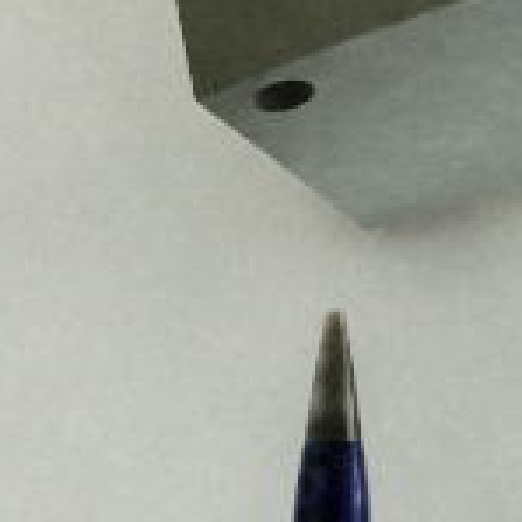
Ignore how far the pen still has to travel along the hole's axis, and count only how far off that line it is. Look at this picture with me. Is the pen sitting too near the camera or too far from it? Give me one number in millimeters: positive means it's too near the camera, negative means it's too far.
-6 mm
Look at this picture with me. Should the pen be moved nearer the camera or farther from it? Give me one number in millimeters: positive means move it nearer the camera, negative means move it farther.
+6 mm
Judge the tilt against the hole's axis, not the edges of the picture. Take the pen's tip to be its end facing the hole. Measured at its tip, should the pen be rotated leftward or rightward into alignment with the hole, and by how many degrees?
Leftward, 13°
